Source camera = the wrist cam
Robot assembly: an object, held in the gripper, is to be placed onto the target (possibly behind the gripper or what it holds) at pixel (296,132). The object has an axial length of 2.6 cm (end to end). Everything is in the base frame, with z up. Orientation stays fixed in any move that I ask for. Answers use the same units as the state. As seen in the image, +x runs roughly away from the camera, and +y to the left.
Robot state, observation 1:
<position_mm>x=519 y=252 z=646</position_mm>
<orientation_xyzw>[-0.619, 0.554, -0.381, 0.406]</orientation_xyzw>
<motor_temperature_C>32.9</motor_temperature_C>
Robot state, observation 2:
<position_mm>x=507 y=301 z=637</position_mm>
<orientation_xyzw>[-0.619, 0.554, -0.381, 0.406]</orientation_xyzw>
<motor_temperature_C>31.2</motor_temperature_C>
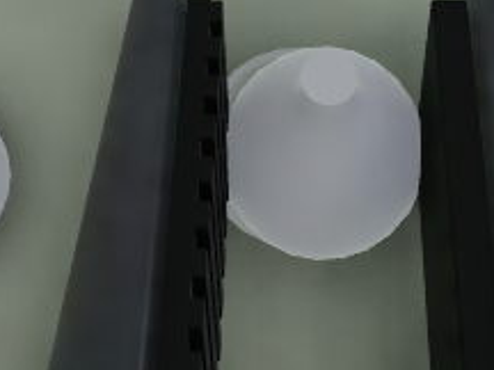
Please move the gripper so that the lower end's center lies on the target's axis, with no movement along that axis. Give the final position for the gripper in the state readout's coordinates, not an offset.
x=512 y=304 z=637

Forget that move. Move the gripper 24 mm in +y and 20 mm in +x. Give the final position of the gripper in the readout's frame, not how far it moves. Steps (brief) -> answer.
Now at x=507 y=301 z=637
Move by x=20 y=24 z=0
x: 507 + 20 = 527
y: 301 + 24 = 325
z: 637 + 0 = 637
=> x=527 y=325 z=637
